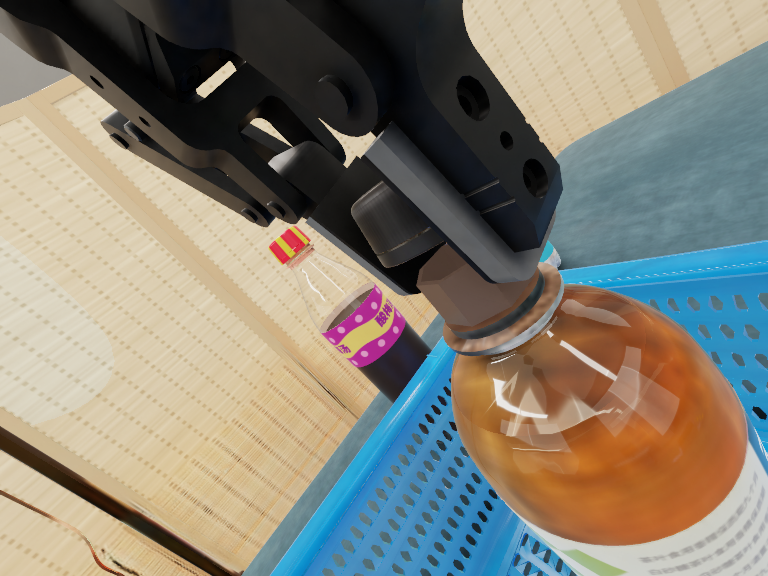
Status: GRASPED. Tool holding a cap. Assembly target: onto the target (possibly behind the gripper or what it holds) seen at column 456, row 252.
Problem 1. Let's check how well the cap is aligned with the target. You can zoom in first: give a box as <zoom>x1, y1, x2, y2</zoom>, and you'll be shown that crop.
<zoom>350, 130, 540, 320</zoom>
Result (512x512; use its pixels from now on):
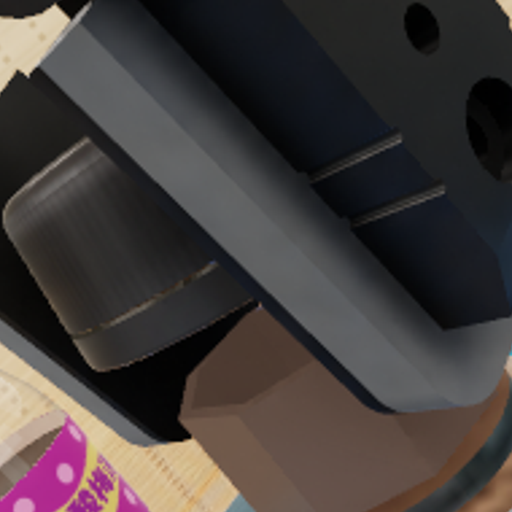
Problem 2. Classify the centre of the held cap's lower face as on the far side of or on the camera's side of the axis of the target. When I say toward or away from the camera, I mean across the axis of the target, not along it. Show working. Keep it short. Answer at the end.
Lower end at [231, 278], target at [285, 330]
Gap along the axis ≈ 6.2 mm
Pushed straight on, it lands at [271, 330]
Its miss has a component of 7.7 px away from the camera
Scale that way ≈ 3.33 px/mm
Offset = 7.7 / 3.33 = 2.3 mm
Final answer: far side
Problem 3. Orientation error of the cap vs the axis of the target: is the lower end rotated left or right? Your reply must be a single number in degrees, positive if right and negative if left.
-6
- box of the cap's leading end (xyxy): [92, 184, 389, 373]
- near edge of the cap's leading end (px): [250, 302]
